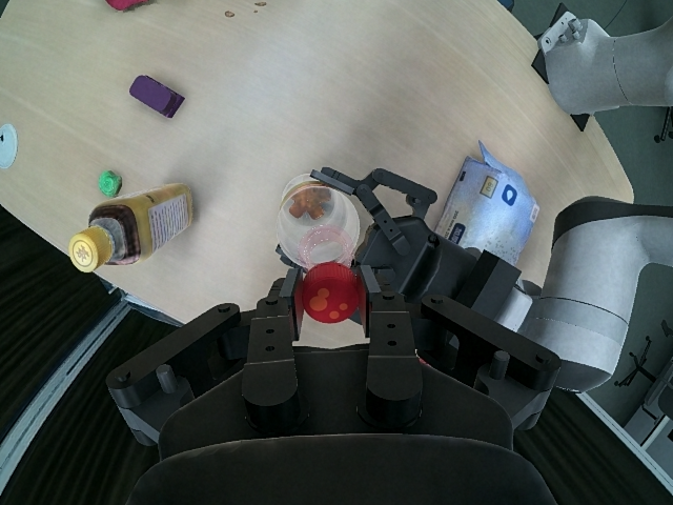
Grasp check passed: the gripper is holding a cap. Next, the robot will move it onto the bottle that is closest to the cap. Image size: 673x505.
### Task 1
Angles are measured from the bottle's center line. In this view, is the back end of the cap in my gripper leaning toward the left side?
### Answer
Yes

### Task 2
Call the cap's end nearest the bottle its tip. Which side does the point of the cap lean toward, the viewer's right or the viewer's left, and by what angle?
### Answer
The viewer's right, 8°

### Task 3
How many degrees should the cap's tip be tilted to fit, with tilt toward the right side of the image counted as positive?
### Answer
-8°

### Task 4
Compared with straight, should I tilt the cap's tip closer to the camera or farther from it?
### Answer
Farther from the camera.

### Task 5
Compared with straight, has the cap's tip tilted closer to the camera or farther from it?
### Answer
Closer to the camera.

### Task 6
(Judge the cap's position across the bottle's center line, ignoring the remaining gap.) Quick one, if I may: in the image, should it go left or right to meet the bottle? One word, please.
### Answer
right

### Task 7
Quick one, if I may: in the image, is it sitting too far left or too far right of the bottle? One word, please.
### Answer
left

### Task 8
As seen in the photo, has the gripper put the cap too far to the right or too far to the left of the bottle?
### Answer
It has put it too far to the left.

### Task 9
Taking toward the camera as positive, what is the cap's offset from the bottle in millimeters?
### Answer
-12.6 mm
